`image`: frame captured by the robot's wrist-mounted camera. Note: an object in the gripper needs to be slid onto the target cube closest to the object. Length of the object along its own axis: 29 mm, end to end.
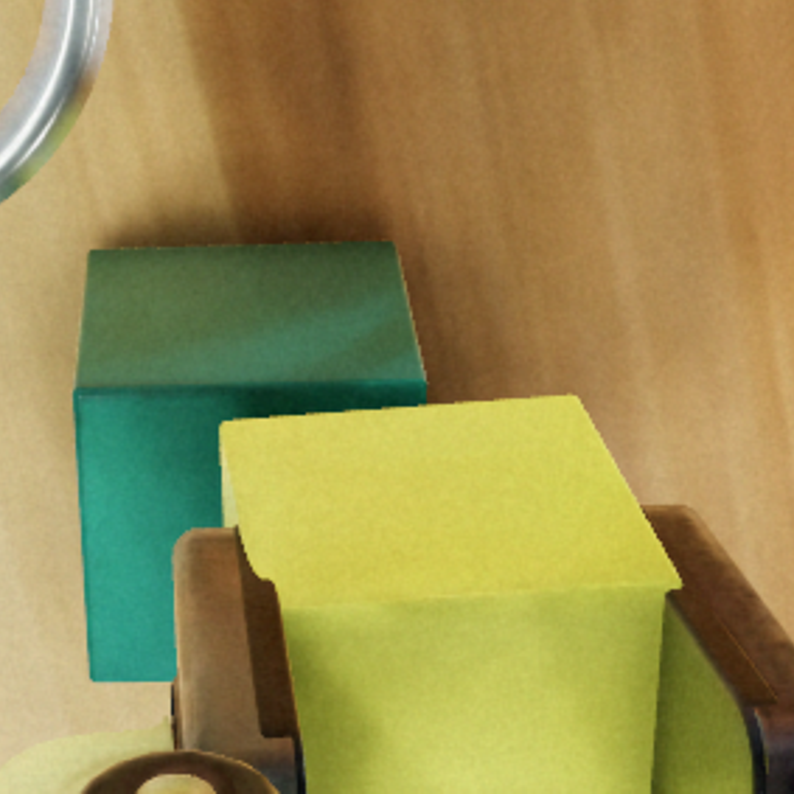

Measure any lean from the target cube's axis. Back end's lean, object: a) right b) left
a

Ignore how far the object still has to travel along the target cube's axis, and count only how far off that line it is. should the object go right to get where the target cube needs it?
no

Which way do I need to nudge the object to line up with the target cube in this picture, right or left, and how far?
Left, 12.0 mm
